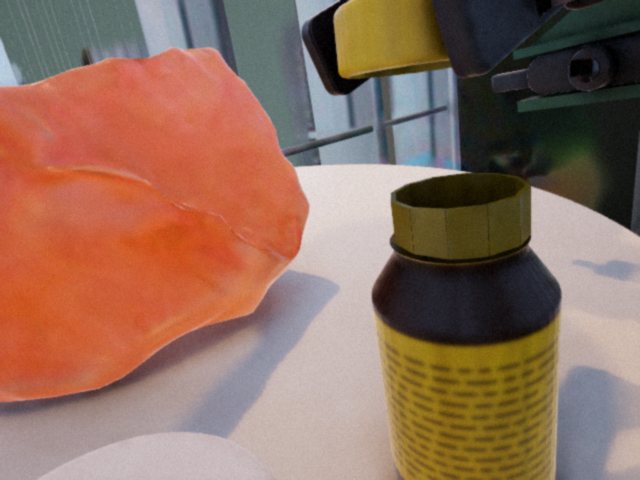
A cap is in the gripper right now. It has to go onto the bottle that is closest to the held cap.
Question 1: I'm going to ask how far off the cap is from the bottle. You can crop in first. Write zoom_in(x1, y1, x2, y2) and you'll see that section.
zoom_in(290, 0, 610, 320)
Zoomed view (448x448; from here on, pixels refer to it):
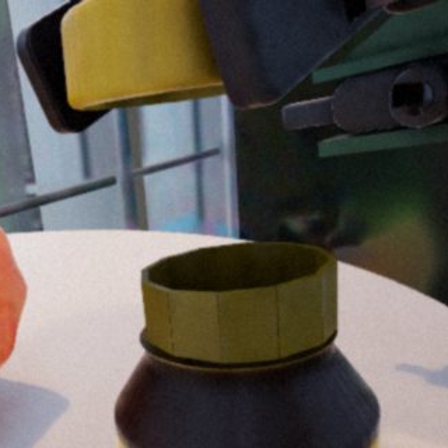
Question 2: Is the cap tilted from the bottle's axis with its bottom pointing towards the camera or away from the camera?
Towards
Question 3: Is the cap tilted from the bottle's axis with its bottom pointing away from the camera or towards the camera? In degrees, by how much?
4° towards
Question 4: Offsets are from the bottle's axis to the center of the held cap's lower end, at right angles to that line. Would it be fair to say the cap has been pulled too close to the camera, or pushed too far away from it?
pushed
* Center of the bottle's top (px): (232, 264)
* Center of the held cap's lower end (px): (182, 97)
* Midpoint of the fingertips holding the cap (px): (115, 75)
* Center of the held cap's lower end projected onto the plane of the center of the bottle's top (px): (194, 262)
